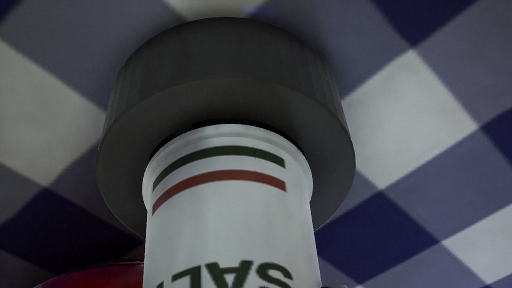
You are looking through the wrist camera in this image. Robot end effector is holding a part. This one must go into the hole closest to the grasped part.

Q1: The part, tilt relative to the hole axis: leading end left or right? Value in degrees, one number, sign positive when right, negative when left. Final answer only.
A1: -1

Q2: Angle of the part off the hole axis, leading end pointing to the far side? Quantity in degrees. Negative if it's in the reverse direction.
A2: 1

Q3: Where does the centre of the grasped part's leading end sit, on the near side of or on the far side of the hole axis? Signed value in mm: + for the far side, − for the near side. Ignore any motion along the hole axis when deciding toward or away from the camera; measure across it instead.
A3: -3

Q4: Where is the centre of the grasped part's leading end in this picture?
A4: [228, 185]

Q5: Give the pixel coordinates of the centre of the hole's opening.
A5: [227, 181]

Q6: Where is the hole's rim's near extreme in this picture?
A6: [225, 117]

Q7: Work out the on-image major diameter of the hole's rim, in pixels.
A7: 166 px

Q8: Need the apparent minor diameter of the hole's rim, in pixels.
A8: 115 px

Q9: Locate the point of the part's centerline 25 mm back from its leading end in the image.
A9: [231, 261]

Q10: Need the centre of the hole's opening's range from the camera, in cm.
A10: 15.5 cm

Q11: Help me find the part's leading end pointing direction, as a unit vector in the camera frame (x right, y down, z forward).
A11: [-0.07, -0.66, 0.75]

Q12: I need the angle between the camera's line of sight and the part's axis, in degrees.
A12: 46°

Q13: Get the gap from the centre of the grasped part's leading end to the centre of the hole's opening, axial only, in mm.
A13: 4 mm

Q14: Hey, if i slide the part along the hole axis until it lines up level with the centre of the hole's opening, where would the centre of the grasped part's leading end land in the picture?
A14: [227, 174]
